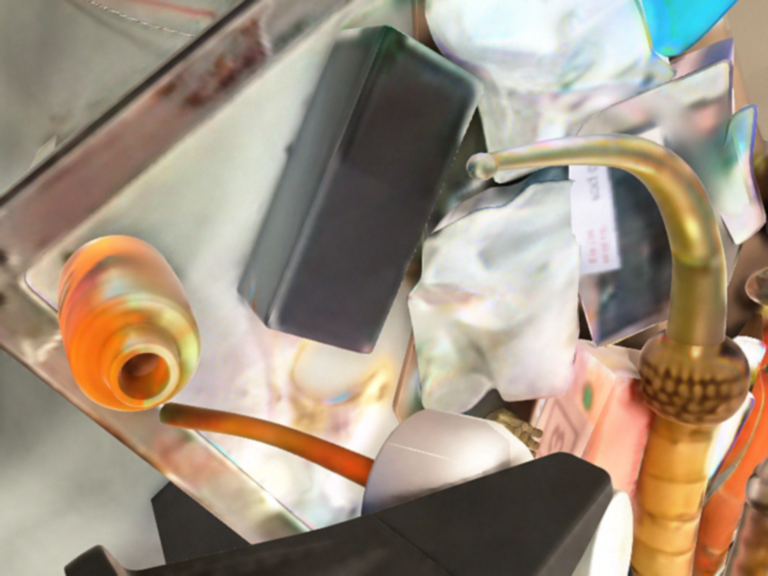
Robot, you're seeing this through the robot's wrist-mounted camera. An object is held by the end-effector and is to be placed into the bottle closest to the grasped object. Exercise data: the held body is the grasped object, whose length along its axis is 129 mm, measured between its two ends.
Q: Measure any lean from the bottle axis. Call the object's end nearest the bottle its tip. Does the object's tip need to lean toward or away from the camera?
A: It needs to lean toward the camera.
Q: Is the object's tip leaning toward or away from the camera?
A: It's leaning away from the camera.
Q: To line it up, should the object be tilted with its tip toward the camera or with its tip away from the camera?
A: Tilt it 3° with its tip toward the camera.
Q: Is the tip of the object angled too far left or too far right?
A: Too far left
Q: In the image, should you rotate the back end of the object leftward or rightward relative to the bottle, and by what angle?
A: Leftward, 28°
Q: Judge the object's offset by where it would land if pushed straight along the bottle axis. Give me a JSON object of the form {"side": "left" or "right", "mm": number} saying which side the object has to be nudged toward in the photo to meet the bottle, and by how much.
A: {"side": "left", "mm": 2.8}
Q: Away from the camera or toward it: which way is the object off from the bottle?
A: away
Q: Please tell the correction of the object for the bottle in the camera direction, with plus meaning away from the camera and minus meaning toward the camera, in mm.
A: -8.5 mm
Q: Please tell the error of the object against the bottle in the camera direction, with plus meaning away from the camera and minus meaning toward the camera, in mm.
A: +8.5 mm
